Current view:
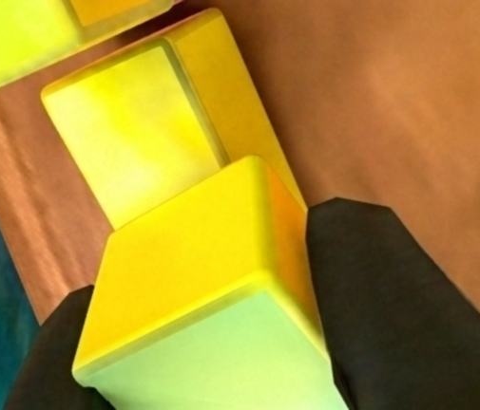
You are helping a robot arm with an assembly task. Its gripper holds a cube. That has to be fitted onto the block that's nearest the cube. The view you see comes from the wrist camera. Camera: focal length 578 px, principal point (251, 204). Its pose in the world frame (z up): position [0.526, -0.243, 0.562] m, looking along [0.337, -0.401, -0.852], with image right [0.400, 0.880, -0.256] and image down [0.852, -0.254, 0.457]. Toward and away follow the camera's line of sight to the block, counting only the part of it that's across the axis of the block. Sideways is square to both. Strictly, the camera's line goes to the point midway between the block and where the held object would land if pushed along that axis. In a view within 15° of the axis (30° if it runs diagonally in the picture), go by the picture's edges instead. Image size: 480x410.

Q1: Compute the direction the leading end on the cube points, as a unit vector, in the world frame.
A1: [-0.21, -0.22, -0.95]
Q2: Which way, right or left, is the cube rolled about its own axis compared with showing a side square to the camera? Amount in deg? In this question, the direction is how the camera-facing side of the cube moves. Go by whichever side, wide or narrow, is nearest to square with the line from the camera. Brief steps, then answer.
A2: Across its leading end, its midline runs from (160, 289) to (307, 212)
Square to the camera, that would run from (141, 252) to (318, 251)
So it's rolled about 33° left
=> left, 33°
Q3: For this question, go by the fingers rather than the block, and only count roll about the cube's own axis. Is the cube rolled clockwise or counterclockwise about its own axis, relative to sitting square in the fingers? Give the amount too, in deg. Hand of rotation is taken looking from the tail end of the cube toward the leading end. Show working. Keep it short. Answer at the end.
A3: Across its leading end, its midline runs from (160, 289) to (307, 212)
Square in the fingers, that would run from (153, 281) to (312, 221)
So it's rolled about 8° counterclockwise
=> counterclockwise, 8°
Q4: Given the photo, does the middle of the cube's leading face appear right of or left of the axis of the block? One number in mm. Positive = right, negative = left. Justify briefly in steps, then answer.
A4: Leading end at (230, 252), block at (175, 218)
Gap along the axis ≈ 8.2 mm
Pushed straight on, it lands at (243, 228)
Its miss has a component of 62.0 px right
Scale that way ≈ 5.52 px/mm
Offset = 62.0 / 5.52 = 11.2 mm
=> 11.2
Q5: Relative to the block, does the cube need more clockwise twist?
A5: Yes.
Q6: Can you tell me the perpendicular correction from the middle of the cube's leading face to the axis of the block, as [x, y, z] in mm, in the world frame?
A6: [-5.5, -11.7, 0.0]
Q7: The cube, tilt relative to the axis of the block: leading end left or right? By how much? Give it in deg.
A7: left, 17°
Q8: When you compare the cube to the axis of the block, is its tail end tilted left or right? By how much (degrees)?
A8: right, 17°
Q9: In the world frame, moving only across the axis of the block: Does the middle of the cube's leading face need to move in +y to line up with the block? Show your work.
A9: Move right ≈ -11.2 mm, along [0.82, 0.58, 0.00]
Move away from the camera ≈ 6.4 mm, along [0.58, -0.82, 0.00]
y: -11.2 × 0.58 + 6.4 × -0.82 = -11.7 mm
=> no
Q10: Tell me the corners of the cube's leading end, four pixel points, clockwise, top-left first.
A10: (103, 232), (258, 143), (349, 270), (208, 338)
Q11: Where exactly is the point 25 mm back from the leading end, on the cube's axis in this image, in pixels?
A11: (230, 371)
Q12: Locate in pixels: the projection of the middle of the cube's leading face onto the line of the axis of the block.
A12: (158, 241)
